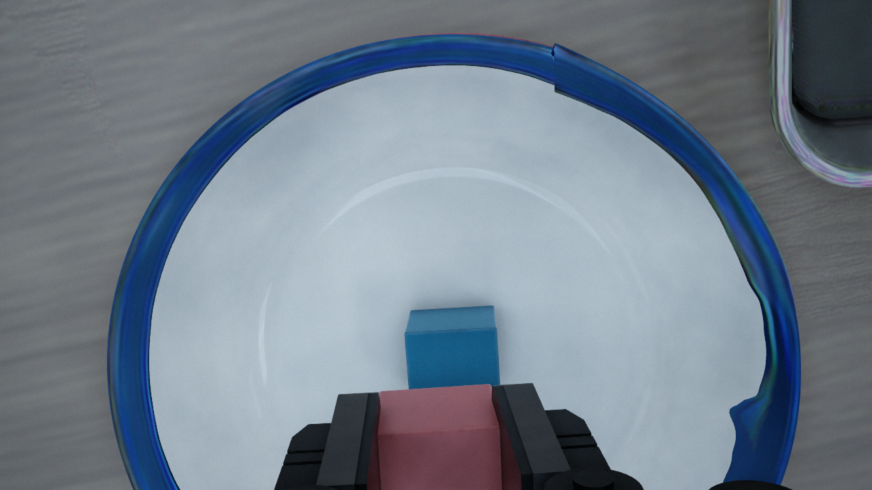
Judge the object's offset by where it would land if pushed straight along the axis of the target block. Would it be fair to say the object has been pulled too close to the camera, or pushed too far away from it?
pushed
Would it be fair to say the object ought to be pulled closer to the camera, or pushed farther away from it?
pulled
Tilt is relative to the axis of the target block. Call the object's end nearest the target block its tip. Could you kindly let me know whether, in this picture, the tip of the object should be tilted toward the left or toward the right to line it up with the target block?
The tip should be tilted toward the right.
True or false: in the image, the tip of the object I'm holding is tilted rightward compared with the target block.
False
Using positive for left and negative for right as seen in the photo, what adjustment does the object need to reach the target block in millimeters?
-2.2 mm
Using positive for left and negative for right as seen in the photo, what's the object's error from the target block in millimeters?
+2.2 mm
